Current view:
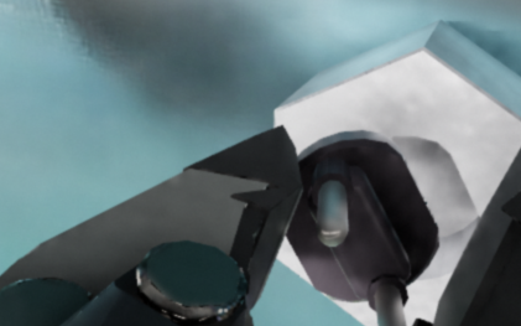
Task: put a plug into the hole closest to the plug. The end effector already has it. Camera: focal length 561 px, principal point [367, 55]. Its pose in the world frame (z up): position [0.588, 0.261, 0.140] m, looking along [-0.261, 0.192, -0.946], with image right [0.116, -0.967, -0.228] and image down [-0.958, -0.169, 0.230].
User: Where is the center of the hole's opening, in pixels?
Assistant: [407, 210]
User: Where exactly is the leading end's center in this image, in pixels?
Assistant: [357, 207]
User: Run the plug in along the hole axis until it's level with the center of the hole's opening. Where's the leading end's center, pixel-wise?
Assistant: [380, 161]
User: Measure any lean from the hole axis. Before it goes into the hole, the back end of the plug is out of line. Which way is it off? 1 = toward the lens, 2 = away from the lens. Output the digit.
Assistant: 1
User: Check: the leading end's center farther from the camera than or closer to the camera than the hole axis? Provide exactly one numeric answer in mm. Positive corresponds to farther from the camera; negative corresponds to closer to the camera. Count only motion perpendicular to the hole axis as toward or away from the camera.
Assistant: -8.0
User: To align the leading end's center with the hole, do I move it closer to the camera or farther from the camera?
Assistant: farther
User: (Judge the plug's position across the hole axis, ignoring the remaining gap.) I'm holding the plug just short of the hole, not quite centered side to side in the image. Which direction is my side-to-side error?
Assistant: Leftward.
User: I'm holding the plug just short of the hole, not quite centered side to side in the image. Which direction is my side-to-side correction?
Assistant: Rightward.
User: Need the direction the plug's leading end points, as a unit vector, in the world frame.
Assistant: [-0.12, 0.27, -0.96]
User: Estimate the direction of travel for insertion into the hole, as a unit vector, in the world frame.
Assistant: [0.00, 0.00, -1.00]
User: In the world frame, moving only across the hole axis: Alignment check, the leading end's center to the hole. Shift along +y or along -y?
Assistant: -y
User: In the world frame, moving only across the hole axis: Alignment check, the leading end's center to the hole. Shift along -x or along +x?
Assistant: -x
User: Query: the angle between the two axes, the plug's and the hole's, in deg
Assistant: 17 deg
